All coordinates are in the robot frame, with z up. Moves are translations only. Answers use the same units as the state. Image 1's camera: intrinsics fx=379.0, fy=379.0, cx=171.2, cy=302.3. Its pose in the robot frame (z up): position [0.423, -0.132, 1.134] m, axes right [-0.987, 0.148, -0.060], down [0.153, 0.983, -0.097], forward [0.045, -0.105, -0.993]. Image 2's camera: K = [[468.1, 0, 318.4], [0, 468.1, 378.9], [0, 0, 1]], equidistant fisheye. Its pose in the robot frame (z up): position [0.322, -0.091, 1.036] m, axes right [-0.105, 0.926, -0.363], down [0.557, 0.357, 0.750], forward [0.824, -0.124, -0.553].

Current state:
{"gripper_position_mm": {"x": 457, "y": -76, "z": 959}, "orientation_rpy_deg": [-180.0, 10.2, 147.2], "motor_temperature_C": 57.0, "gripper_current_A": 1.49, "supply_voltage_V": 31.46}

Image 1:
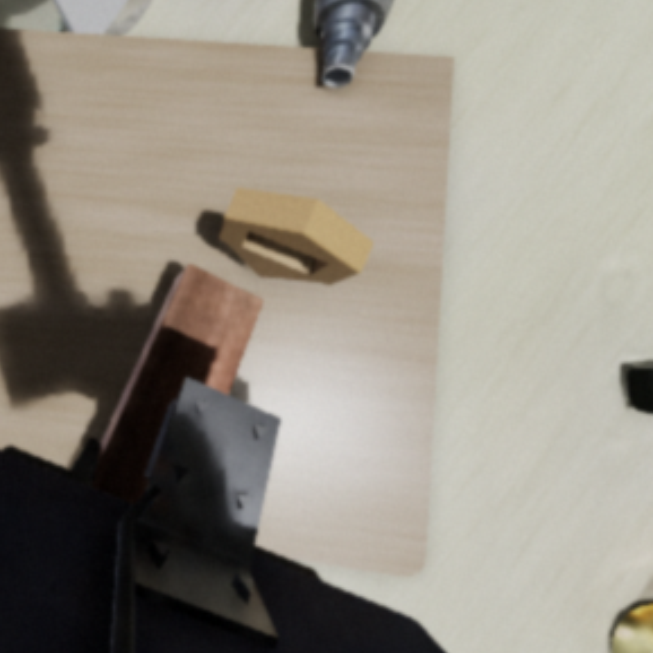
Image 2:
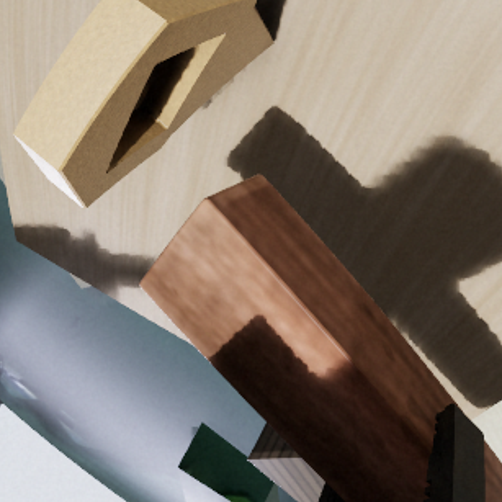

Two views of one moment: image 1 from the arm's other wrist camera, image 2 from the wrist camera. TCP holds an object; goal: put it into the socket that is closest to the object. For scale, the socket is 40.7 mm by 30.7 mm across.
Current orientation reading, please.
[-180.0, 10.2, 147.2]
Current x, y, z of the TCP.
{"x": 457, "y": -76, "z": 959}
